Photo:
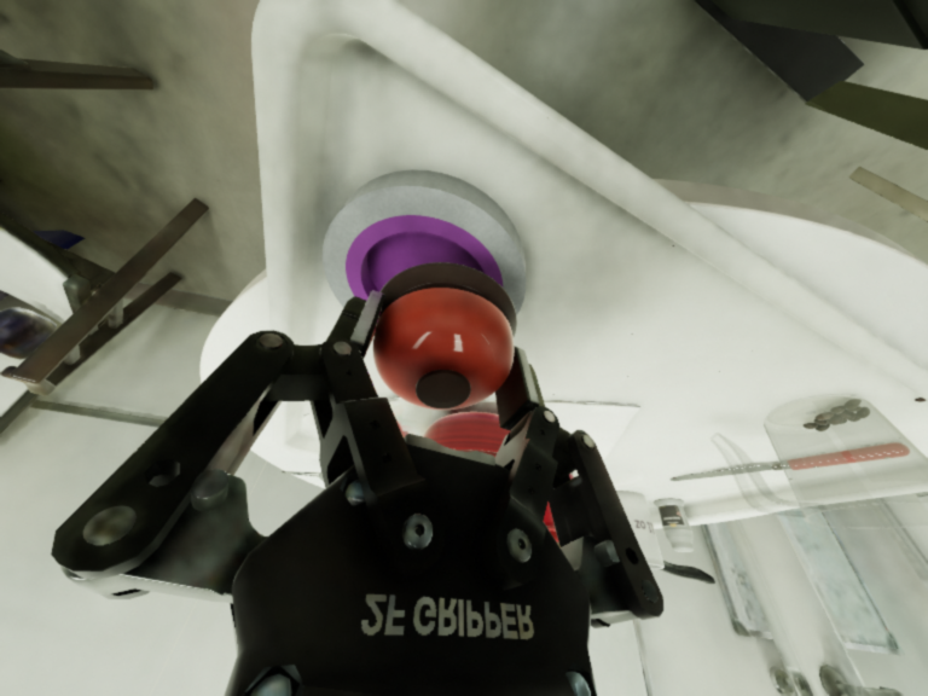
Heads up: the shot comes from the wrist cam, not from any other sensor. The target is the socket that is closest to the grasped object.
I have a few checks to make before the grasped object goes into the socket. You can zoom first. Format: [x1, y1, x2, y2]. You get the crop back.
[260, 170, 610, 520]
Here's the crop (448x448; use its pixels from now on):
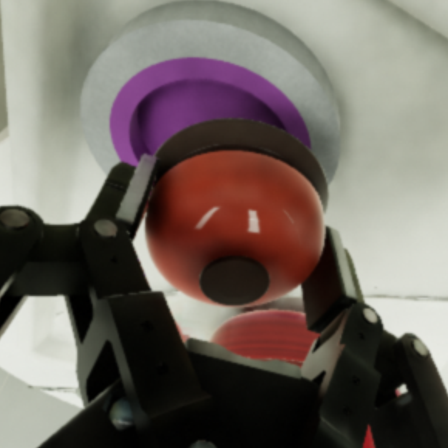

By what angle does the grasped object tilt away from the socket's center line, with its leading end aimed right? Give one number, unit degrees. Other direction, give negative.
-3

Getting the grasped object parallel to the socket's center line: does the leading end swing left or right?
Right

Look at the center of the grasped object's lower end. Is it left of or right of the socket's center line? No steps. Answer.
Right

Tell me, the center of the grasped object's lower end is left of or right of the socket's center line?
Right

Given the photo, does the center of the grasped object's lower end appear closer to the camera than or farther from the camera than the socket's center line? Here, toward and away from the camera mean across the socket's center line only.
Closer

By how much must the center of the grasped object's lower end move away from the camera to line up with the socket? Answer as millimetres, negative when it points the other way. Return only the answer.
6.0

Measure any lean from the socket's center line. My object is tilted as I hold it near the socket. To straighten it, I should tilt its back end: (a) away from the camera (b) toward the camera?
a

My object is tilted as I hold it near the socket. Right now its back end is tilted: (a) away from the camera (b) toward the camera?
b

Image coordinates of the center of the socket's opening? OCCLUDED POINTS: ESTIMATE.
[211, 154]

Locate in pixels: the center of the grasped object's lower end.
[237, 197]

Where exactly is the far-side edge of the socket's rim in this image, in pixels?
[201, 206]

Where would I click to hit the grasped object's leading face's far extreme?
[222, 255]

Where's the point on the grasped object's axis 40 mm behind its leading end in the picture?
[231, 276]

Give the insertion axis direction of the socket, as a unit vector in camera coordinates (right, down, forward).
[0.09, -0.77, 0.63]

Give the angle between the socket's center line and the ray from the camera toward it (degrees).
42°

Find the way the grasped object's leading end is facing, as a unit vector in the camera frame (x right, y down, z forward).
[0.00, -0.70, 0.72]

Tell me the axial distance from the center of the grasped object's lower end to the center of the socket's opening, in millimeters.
28.1 mm

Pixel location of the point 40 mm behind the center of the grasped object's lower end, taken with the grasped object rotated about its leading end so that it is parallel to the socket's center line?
[222, 283]

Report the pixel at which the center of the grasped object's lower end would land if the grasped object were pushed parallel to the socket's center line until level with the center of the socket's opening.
[245, 151]

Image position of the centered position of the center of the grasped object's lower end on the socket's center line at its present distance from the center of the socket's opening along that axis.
[199, 199]
